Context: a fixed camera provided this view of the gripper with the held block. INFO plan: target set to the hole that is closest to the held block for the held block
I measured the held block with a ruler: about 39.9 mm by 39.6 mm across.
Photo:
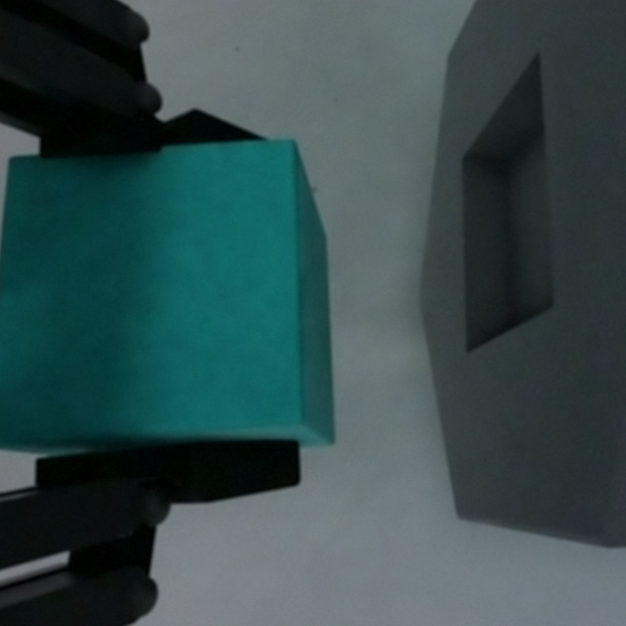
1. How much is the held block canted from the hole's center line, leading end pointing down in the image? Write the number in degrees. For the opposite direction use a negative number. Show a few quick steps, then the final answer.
Leading end at (318, 308)
30 mm back along its center line: (127, 322)
If it were straight, that would be at (115, 299)
The difference has a component of 26.4 px down in the image
At about 6.52 px/mm, that's 26.4 / 6.52 = 4.0 mm
Its back end leans asin(4.0 / 30) = 8° that way, so its leading end points up in the image
Answer: -8
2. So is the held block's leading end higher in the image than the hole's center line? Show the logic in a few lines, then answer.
Leading end at (318, 308), hole at (498, 218)
Gap along the axis ≈ 30.9 mm
Pushed straight in, it lands at (501, 317)
Its miss has a component of 99.1 px down in the image
Scale that way ≈ 5.81 px/mm
Offset = 99.1 / 5.81 = 17.1 mm
Answer: no
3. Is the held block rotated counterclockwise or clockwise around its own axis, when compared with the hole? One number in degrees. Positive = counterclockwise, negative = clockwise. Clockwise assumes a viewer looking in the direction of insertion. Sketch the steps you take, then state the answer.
Across its leading end, its midline runs from (314, 193) to (323, 436)
Matched to the hole, that would run from (313, 192) to (323, 436)
So it's rolled about 2° counterclockwise
Answer: +2
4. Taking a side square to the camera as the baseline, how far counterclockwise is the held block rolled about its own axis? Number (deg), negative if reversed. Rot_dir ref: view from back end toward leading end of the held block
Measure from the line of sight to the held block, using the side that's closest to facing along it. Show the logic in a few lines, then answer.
Across its leading end, its midline runs from (314, 193) to (323, 436)
Square to the camera, that would run from (310, 184) to (326, 434)
So it's rolled about 15° counterclockwise
Answer: +15
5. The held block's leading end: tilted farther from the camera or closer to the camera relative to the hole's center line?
closer
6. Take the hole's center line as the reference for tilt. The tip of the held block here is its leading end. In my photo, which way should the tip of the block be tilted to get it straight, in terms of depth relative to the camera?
Away from the camera
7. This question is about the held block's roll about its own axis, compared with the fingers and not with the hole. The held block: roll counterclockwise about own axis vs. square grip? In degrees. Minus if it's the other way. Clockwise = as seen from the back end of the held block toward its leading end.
+5
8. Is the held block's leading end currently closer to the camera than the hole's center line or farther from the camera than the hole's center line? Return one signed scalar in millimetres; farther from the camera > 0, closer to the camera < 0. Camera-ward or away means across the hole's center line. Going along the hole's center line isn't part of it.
-4.8
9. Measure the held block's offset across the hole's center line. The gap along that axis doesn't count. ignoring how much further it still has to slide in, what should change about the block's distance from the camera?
make it farther
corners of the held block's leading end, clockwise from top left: (295, 135), (327, 235), (336, 445), (304, 423)
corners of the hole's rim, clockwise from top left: (539, 48), (554, 306), (466, 354), (461, 159)
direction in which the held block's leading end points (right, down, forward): [1.00, -0.07, 0.04]
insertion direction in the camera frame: [0.97, 0.06, 0.24]
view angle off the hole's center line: 70°
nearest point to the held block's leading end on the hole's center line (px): (322, 203)
